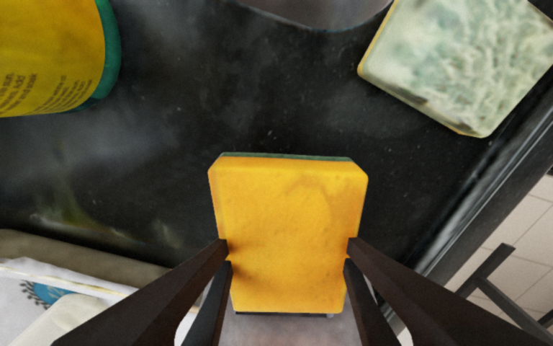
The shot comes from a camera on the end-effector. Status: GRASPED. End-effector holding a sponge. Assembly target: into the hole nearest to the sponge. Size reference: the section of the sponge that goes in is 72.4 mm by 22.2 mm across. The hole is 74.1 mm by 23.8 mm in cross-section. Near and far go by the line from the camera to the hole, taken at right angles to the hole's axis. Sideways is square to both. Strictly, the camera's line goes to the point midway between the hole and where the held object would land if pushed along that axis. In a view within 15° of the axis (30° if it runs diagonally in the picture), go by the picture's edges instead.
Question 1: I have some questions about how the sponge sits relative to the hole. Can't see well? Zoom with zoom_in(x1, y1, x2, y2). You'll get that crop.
zoom_in(180, 56, 470, 346)
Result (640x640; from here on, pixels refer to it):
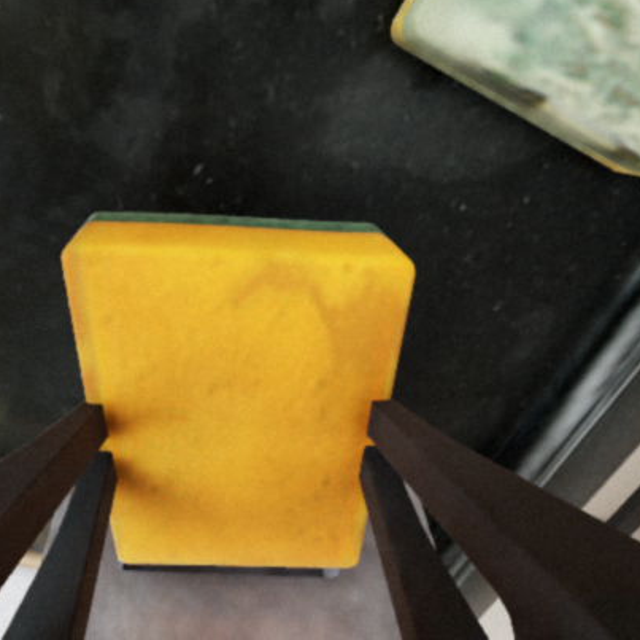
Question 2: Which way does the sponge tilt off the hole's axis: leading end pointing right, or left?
Right
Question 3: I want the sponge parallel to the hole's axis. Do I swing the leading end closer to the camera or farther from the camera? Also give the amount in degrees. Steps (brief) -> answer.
Leading end at [235, 531]
50 mm back along its center line: [237, 416]
If it were straight, that would be at [256, 467]
The difference has a component of 44.3 px farther from the camera
At about 3.8 px/mm, that's 44.3 / 3.8 = 11.7 mm
Its tail end leans asin(11.7 / 50) = 14° that way, so its leading end points closer to the camera
=> 14° farther
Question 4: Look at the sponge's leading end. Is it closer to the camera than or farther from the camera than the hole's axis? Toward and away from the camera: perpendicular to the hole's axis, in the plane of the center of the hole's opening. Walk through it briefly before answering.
Leading end at [235, 531], hole at [227, 531]
Gap along the axis ≈ 12.4 mm
Pushed straight in, it lands at [232, 542]
Its miss has a component of 8.6 px closer to the camera
Scale that way ≈ 3.31 px/mm
Offset = 8.6 / 3.31 = 2.6 mm
=> Closer
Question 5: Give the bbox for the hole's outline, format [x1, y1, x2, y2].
[113, 489, 340, 578]
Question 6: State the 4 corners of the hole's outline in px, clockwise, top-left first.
[126, 489], [327, 498], [340, 578], [113, 570]
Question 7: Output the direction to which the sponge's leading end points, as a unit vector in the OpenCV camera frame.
[0.01, 0.90, 0.43]
